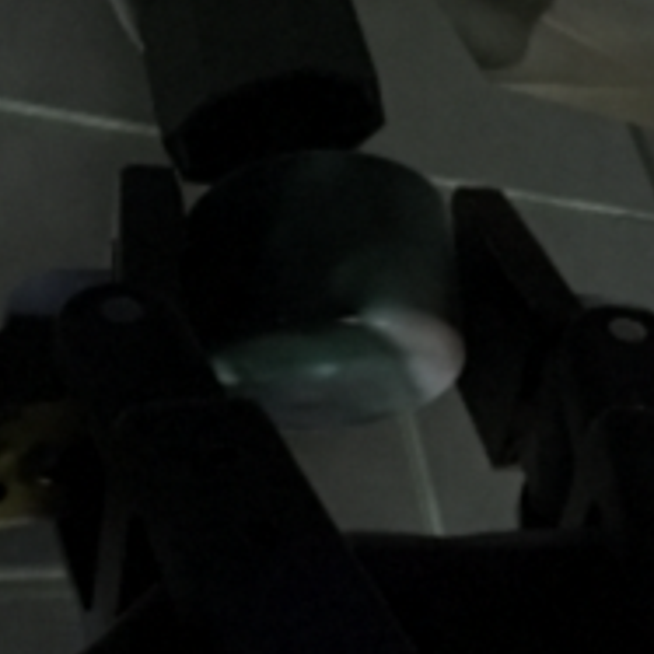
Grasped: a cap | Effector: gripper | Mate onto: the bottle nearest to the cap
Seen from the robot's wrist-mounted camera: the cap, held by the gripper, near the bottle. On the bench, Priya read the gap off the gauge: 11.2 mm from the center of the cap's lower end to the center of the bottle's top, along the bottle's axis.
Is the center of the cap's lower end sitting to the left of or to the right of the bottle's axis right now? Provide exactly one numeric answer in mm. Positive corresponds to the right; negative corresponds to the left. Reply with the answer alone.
1.7

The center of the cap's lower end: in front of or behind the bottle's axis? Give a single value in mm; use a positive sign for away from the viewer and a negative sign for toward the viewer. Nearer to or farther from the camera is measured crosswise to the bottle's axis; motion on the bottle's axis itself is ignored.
5.4

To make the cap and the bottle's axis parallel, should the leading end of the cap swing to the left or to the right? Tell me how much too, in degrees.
Left, 9°

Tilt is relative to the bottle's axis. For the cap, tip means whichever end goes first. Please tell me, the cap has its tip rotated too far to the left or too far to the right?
Too far to the right.

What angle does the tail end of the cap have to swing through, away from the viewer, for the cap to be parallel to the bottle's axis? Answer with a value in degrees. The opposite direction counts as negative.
7

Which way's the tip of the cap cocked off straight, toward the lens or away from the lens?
Away

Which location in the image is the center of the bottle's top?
[279, 134]

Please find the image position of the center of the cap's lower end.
[315, 221]

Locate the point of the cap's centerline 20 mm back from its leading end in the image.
[323, 358]

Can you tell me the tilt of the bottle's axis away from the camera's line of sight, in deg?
62°

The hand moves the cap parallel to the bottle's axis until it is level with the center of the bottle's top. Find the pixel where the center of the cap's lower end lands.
[296, 148]

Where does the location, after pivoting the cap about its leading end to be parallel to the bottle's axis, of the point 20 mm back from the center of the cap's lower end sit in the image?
[351, 360]
